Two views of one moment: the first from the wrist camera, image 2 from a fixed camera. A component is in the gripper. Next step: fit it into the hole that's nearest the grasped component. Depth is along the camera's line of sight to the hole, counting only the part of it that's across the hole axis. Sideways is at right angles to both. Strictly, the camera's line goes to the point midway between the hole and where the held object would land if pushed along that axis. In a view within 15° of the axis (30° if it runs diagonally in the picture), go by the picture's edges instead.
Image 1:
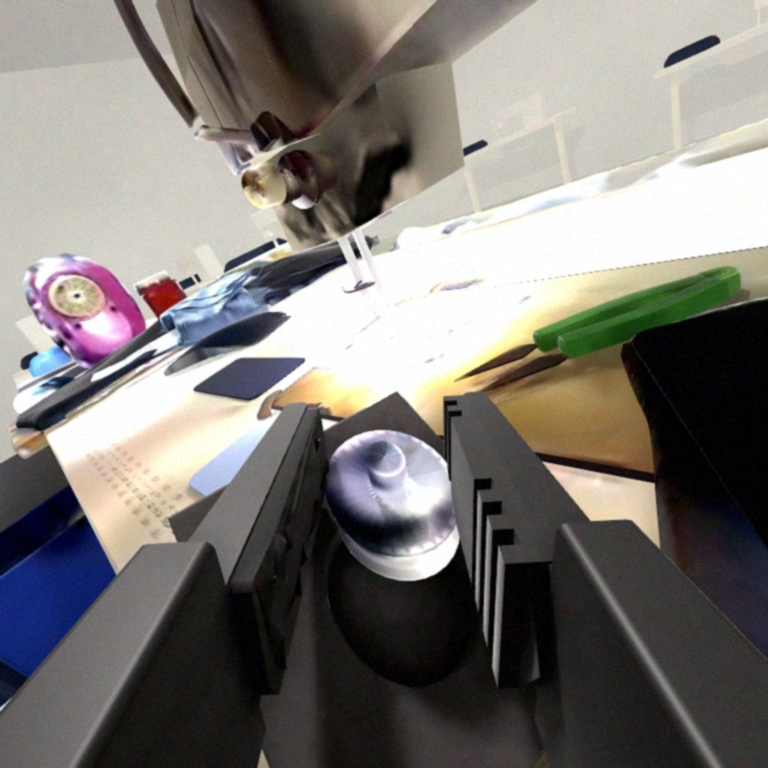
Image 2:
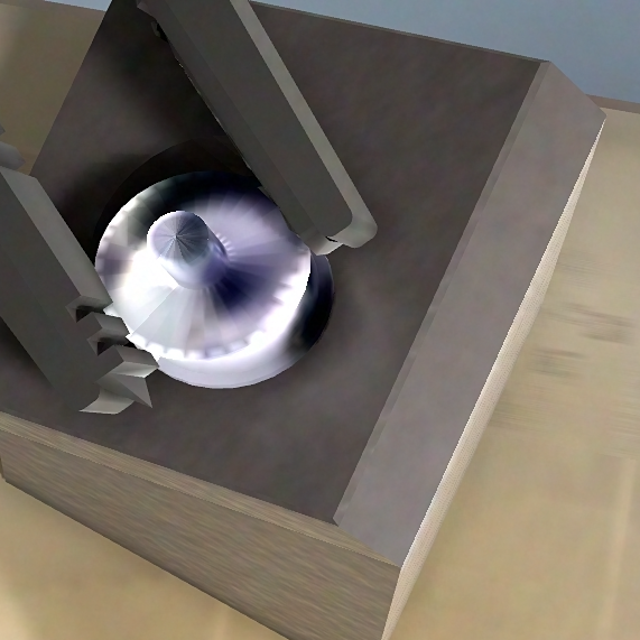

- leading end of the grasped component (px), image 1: (395, 513)
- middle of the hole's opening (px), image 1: (403, 583)
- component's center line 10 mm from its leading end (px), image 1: (392, 484)
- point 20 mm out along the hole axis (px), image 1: (419, 551)
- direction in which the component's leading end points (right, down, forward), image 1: [0.07, 0.71, 0.71]
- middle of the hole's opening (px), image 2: (196, 240)
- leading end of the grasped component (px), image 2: (227, 295)
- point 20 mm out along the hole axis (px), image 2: (88, 160)
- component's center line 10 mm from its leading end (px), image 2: (189, 257)
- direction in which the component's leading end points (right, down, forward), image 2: [0.40, 0.33, 0.85]
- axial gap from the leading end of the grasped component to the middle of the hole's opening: 0.3 cm
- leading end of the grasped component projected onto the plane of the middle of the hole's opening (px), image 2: (240, 305)
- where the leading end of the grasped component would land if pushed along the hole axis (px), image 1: (394, 517)
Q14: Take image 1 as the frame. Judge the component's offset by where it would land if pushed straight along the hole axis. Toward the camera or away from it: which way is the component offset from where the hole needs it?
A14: Away
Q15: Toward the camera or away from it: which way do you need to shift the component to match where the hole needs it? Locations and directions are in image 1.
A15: Toward
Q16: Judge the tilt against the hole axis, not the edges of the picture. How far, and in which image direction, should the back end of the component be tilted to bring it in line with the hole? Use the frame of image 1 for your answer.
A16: 10° to the right
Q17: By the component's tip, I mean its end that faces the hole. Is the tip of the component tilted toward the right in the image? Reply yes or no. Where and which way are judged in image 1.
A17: yes
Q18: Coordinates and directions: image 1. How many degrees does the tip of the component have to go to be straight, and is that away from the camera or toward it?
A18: 4°, away from the camera
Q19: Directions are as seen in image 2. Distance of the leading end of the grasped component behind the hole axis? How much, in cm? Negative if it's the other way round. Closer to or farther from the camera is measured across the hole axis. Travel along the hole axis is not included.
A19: -1.1
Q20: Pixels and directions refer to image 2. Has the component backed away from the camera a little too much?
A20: No
